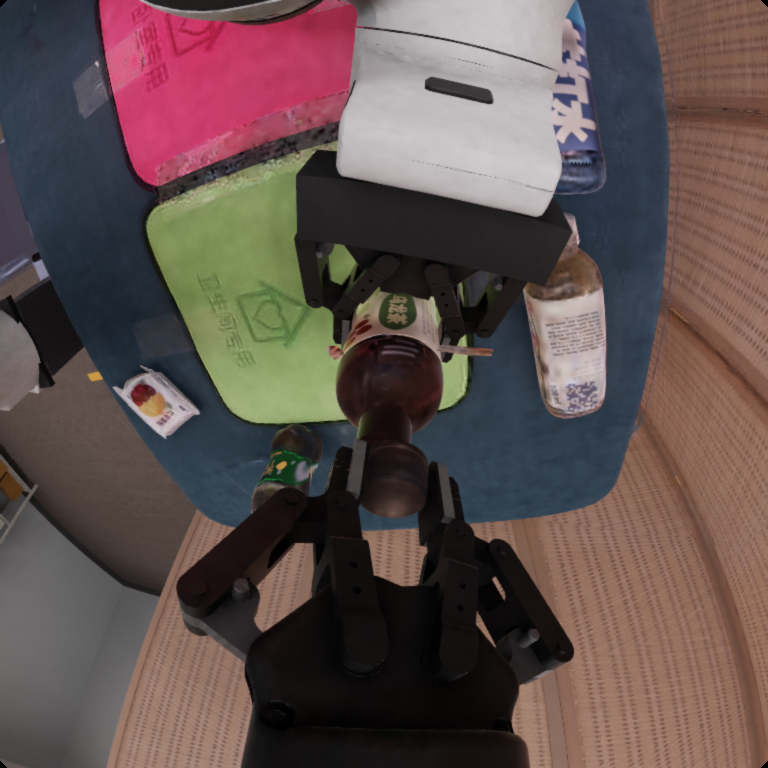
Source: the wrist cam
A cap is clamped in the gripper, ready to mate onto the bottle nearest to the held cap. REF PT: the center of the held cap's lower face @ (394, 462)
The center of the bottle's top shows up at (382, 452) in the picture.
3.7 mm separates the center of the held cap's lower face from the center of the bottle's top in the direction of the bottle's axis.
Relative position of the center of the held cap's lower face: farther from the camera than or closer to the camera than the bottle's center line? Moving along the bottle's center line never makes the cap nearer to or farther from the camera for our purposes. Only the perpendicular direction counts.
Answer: farther

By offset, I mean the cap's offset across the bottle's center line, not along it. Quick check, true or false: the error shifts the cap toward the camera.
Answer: False

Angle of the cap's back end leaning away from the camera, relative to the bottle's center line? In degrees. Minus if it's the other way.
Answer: 0

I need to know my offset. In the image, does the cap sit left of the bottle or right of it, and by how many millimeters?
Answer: Right of it, 6.5 mm

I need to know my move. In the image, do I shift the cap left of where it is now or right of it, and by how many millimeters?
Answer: Left of it, 6.5 mm
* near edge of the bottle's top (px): (383, 432)
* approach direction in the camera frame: [0.08, -0.60, 0.80]
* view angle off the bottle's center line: 48°
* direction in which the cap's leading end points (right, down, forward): [0.09, -0.60, 0.80]
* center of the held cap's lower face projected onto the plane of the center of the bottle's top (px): (395, 457)
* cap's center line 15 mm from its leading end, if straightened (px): (393, 487)
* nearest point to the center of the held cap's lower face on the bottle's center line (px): (381, 458)
